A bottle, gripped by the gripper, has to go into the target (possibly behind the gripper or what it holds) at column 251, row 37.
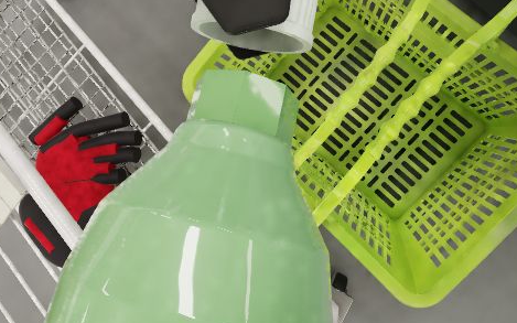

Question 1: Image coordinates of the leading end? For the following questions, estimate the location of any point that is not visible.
(247, 91)
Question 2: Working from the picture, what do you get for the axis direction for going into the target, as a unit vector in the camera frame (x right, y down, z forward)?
[0.18, -0.98, 0.02]
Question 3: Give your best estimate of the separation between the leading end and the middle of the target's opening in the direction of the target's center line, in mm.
14.4 mm
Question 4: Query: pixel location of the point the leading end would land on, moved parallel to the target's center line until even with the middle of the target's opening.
(257, 36)
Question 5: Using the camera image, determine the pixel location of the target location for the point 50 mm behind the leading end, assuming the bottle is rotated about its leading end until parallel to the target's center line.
(213, 285)
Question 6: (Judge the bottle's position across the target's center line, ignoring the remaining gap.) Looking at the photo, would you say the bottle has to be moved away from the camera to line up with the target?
Yes
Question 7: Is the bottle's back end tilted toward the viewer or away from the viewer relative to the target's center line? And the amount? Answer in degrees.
toward, 16 degrees
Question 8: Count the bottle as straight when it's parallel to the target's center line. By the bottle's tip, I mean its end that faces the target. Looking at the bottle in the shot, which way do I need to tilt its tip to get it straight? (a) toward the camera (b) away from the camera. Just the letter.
a
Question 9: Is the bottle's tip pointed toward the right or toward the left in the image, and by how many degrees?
Toward the right, 3°
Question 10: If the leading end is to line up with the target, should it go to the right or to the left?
left
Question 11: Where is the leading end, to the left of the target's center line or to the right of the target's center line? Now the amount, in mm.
right, 1.6 mm
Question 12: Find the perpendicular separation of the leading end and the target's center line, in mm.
3.4 mm
